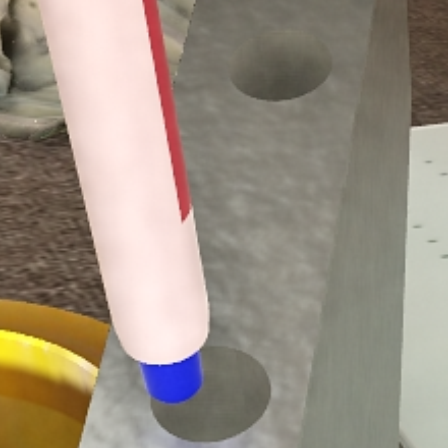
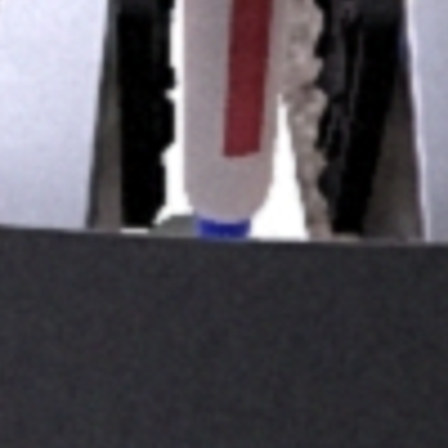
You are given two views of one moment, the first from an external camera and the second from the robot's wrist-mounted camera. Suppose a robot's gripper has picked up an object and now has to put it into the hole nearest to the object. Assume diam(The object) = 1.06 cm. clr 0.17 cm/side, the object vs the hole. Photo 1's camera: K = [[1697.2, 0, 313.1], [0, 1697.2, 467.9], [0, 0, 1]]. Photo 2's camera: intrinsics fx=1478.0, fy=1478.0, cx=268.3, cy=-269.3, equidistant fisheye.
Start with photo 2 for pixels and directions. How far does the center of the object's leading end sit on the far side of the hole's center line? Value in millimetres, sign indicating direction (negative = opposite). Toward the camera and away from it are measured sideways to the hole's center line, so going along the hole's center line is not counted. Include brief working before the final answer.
Photo 2: leading end at (224, 231), hole at (195, 255)
Photo 1: leading end at (175, 385), hole at (210, 393)
Let g be the gap along the axis, d the offset away from photo 2's camera, and s the offset to the right in photo 2
s ≈ 3.4 mm
In photo 2 it looks 3.0 mm out along the axis: 0.63 g + 0.77 d - 0.01 s = 3.0
In photo 1 it looks 1.7 mm out along the axis: 0.63 g - 0.7 d + 0.34 s = 1.7
Solving: g = 2.7 mm, d = 1.7 mm
Answer: 1.7

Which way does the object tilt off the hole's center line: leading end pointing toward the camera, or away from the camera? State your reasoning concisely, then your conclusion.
If it were straight, the object would be seen about 40° from end-on
It's seen about 35° from end-on
Its tail end leans 40 - 35 = 5° toward the camera, so its leading end points away from the camera
Answer: away

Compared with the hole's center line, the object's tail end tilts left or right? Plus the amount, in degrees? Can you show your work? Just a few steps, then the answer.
Leading end at (224, 231)
30 mm back along its center line: (233, 68)
If it were straight, that would be at (230, 50)
The difference has a component of 3.3 px right
At about 9.45 px/mm, that's 3.3 / 9.45 = 0.3 mm
Its tail end leans asin(0.3 / 30) = 1° that way, so its leading end points left
Answer: 1° right

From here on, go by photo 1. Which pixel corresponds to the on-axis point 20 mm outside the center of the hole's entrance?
(184, 277)

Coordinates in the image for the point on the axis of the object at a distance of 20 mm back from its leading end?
(148, 255)

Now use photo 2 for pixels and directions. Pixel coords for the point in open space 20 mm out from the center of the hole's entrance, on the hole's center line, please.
(196, 142)

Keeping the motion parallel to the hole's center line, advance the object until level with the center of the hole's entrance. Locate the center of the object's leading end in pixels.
(223, 246)

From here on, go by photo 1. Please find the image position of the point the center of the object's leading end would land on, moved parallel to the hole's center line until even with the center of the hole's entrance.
(178, 400)
